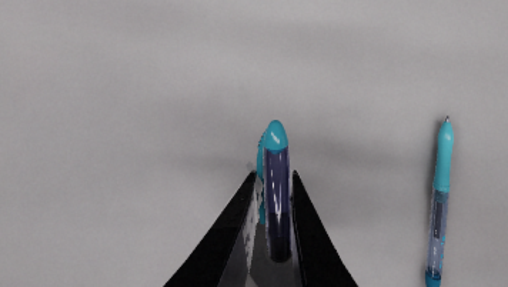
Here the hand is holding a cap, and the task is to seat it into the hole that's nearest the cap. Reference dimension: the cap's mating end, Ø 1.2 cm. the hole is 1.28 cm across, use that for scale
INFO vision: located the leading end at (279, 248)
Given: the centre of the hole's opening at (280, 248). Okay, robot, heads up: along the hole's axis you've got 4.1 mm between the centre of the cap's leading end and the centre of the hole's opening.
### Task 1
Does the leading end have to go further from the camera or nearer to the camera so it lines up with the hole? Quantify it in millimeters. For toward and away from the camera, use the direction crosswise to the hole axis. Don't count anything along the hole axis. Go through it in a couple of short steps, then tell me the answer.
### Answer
Leading end at (279, 248), hole at (280, 248)
Gap along the axis ≈ 4.1 mm
Pushed straight in, it lands at (279, 254)
Its miss has a component of 5.4 px nearer to the camera
Scale that way ≈ 2.1 px/mm
Offset = 5.4 / 2.1 = 2.6 mm
Final answer: Further, 2.6 mm

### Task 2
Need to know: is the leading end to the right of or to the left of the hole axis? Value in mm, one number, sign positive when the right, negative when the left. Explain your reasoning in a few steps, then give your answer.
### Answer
Leading end at (279, 248), hole at (280, 248)
Gap along the axis ≈ 4.1 mm
Pushed straight in, it lands at (279, 254)
Its miss has a component of 0.9 px to the left
Scale that way ≈ 2.02 px/mm
Offset = 0.9 / 2.02 = 0.4 mm
Final answer: -0.4

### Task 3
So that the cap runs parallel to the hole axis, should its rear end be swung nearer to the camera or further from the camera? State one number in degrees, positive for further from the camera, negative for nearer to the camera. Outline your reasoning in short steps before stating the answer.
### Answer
Leading end at (279, 248)
50 mm back along its center line: (276, 156)
If it were straight, that would be at (278, 161)
The difference has a component of 4.9 px further from the camera
At about 1.5 px/mm, that's 4.9 / 1.5 = 3.3 mm
Its rear end leans asin(3.3 / 50) = 4° that way, so its leading end points nearer to the camera
Final answer: -4

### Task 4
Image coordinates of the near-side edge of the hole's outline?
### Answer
(280, 262)

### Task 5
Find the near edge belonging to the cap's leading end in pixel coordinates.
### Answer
(279, 261)
